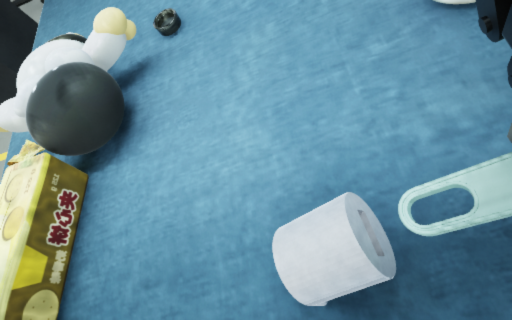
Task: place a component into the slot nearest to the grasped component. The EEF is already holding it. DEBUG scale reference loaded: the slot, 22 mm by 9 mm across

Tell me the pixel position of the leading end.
(401, 218)
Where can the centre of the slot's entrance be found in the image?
(370, 232)
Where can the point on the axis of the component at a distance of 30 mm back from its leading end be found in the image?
(478, 194)
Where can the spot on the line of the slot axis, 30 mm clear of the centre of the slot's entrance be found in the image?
(436, 203)
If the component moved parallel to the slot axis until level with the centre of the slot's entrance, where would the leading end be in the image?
(370, 231)
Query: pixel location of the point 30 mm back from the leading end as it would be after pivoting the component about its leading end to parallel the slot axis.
(474, 186)
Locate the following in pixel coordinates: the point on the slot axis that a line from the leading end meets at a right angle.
(401, 219)
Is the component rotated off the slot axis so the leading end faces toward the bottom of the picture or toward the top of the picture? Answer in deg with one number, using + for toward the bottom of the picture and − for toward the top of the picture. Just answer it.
-7
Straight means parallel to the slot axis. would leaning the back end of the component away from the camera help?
no
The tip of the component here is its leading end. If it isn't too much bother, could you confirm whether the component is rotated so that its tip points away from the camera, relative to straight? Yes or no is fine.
No
